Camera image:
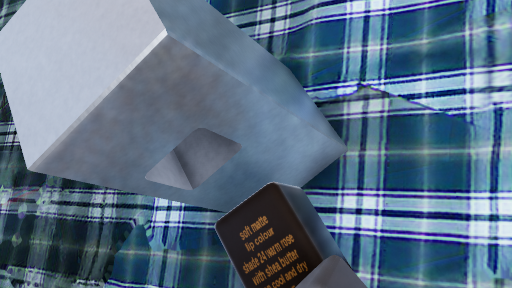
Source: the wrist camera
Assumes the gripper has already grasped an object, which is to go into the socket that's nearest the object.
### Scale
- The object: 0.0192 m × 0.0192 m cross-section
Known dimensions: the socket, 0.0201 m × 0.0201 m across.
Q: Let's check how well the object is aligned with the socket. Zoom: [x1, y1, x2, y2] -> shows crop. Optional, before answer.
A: [120, 28, 380, 288]
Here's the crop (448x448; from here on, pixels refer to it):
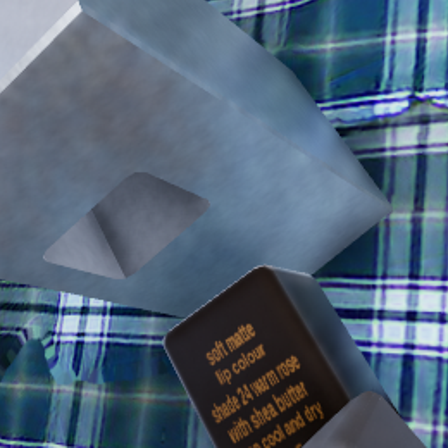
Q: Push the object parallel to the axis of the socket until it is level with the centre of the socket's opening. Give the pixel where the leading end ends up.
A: [188, 215]
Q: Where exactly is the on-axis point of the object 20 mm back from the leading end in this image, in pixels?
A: [308, 427]
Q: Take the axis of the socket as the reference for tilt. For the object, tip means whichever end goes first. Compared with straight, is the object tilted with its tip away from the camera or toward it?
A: It's tilted with its tip toward the camera.
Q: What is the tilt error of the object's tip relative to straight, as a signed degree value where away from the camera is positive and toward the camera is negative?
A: -7°
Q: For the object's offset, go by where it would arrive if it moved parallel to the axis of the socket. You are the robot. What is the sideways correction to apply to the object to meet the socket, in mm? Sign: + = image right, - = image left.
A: -9 mm
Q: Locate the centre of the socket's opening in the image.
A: [130, 229]
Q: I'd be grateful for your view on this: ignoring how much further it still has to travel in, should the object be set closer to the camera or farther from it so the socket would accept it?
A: closer
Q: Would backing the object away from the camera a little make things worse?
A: Yes
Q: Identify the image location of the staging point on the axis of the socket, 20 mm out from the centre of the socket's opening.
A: [188, 342]
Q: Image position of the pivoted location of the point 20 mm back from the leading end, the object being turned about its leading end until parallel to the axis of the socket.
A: [306, 424]
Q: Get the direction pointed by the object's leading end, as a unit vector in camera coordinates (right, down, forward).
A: [-0.47, -0.79, 0.38]
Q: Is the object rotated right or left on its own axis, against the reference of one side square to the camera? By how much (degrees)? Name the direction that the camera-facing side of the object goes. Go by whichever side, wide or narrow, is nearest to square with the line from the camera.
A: Left, 21 degrees
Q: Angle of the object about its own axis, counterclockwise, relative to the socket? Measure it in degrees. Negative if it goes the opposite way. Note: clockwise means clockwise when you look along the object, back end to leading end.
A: -1
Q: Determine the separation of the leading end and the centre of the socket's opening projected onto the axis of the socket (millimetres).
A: 16 mm
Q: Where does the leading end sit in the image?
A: [237, 301]
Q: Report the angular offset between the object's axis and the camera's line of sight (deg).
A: 74 degrees
